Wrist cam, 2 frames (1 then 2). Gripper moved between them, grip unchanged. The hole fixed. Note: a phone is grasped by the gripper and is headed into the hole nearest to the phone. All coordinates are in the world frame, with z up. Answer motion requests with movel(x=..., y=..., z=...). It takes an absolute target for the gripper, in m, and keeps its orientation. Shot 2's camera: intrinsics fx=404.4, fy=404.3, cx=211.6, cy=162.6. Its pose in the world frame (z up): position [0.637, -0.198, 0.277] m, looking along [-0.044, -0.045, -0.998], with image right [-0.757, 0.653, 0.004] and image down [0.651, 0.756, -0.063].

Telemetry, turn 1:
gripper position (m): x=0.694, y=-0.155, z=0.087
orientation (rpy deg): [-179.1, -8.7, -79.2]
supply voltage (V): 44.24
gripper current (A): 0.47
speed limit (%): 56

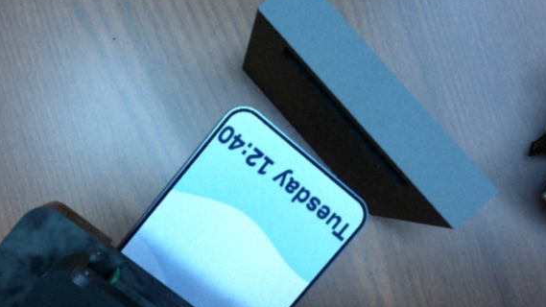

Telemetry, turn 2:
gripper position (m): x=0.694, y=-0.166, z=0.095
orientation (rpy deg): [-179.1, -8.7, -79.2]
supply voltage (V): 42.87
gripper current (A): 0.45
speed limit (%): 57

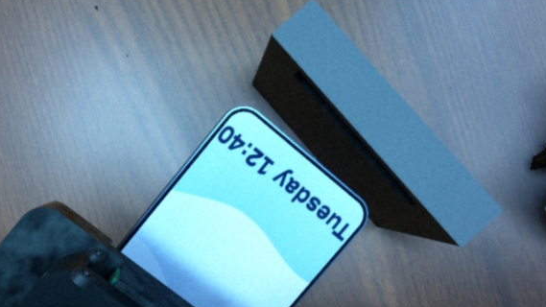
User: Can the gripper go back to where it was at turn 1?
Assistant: movel(x=0.694, y=-0.155, z=0.087)
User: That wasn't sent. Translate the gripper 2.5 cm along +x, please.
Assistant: movel(x=0.719, y=-0.166, z=0.095)
